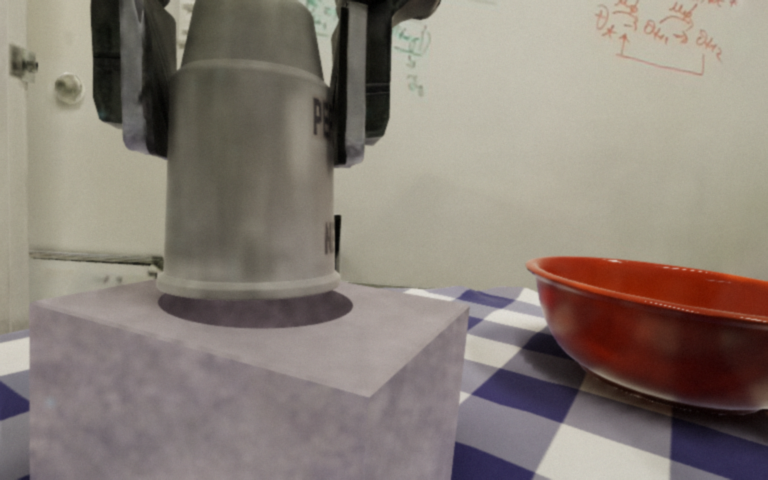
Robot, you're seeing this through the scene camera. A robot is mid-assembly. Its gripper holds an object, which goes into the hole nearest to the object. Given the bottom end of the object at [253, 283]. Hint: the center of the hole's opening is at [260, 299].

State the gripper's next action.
Swing the object's rear end 2° to the right and 3° nearer to the camera, pivoting on its leading end. Shift the object 2 mm to the right and 3 mm nearer to the camera. Then push it straight in.
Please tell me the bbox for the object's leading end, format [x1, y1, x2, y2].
[156, 271, 340, 301]
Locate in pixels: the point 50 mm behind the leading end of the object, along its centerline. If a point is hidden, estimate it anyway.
[255, 89]
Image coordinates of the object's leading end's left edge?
[158, 284]
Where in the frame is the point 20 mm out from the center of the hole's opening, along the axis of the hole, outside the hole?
[264, 222]
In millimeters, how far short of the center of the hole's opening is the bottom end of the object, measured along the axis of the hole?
3 mm
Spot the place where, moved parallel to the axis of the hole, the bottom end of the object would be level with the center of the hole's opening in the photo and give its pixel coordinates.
[252, 295]
